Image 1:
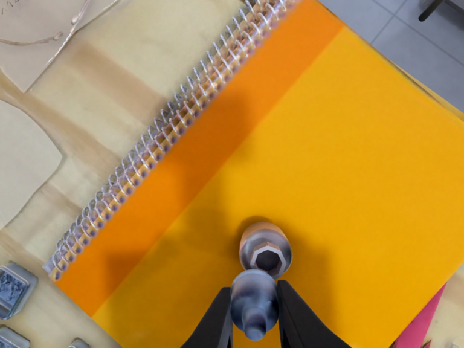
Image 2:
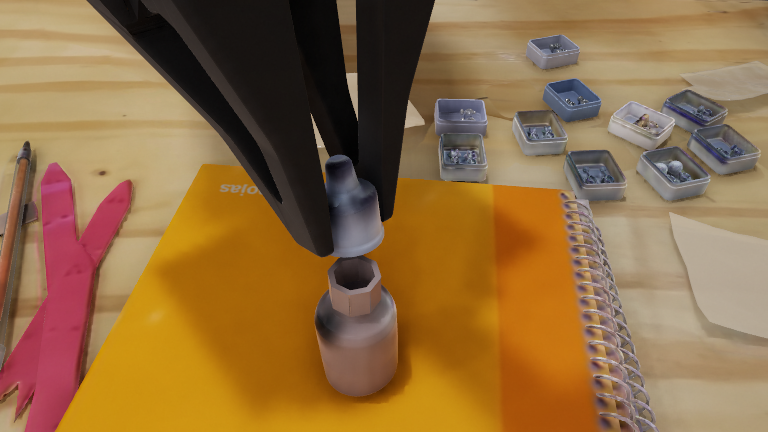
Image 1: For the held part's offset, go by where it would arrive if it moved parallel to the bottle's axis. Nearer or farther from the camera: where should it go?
nearer

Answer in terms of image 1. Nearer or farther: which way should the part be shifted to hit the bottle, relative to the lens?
Nearer

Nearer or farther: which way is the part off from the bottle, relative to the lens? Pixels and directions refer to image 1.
Farther

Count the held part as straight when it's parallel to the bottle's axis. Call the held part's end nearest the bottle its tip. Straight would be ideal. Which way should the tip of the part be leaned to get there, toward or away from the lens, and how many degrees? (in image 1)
Away from the lens, 11°

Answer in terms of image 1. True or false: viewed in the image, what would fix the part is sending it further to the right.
True

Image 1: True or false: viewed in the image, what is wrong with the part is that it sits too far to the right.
False
